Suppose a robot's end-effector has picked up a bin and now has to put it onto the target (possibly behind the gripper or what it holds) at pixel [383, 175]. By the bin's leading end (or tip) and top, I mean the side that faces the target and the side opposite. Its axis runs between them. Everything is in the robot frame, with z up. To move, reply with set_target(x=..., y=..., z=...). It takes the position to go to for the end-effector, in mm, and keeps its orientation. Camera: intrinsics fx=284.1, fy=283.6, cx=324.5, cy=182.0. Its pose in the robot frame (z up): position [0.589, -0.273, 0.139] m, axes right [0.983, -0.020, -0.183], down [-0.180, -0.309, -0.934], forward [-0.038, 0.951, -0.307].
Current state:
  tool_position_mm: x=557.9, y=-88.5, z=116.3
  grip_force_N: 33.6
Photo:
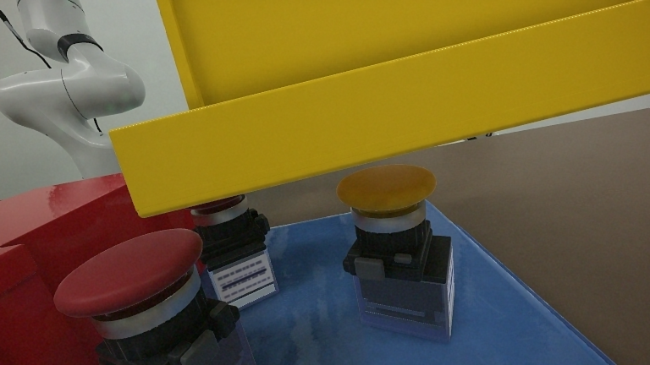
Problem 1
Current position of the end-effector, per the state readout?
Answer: x=557.9, y=-88.5, z=116.3
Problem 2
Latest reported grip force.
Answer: 33.6 N
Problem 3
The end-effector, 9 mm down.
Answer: set_target(x=557.9, y=-88.5, z=107.3)
